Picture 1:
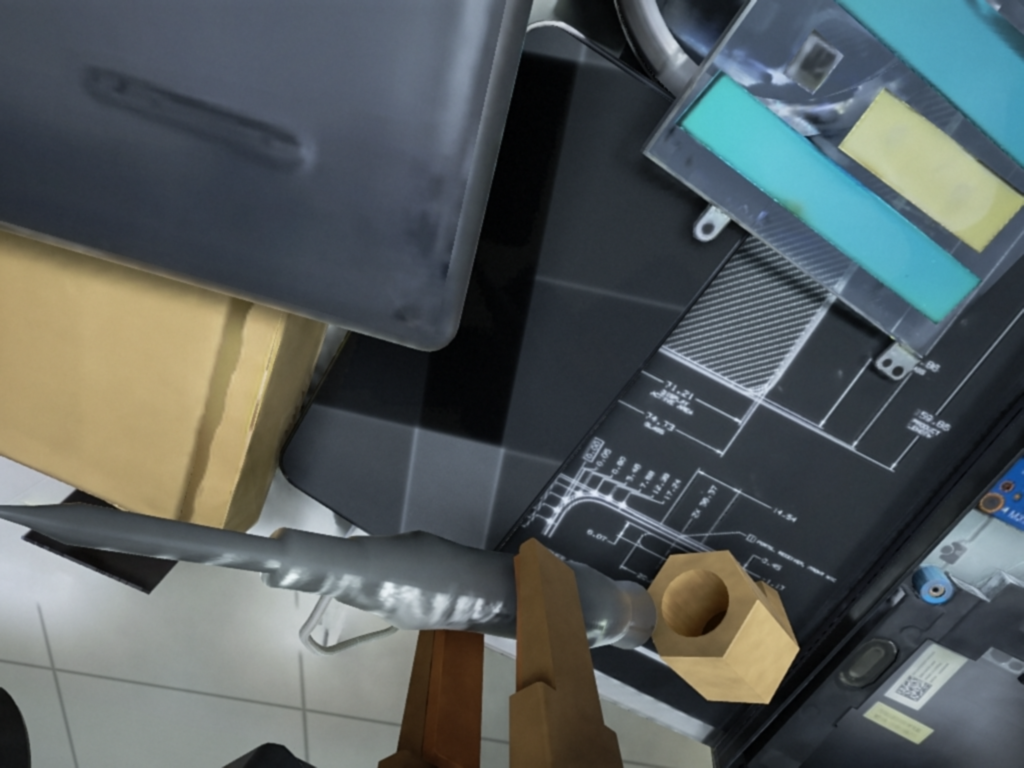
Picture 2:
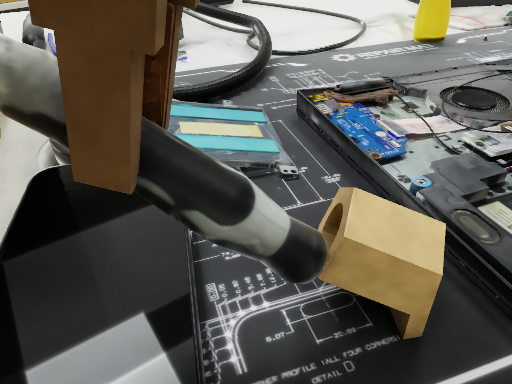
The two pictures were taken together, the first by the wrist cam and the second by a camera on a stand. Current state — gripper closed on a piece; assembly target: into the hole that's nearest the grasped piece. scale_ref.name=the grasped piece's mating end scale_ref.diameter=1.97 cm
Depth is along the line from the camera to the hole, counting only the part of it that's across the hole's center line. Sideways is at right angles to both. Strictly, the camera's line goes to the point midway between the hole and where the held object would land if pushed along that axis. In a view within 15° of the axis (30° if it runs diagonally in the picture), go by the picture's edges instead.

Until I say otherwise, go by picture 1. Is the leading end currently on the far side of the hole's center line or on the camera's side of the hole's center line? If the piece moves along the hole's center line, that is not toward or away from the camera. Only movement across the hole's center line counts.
far side
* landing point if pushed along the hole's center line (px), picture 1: [641, 622]
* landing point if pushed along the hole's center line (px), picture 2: [326, 267]
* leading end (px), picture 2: [311, 261]
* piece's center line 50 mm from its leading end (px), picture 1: [534, 600]
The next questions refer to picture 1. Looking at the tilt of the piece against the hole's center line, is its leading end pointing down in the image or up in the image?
up
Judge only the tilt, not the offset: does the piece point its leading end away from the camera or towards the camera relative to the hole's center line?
away
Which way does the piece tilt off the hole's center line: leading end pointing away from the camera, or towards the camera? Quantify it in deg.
away, 15°
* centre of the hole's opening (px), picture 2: [329, 230]
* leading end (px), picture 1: [633, 615]
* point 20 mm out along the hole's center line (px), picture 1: [663, 569]
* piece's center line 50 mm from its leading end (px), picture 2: [175, 176]
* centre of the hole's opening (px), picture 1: [694, 602]
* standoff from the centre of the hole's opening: 5.1 mm
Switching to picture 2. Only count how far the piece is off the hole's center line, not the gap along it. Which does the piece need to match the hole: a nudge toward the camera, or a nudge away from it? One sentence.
It needs a nudge away from the camera.
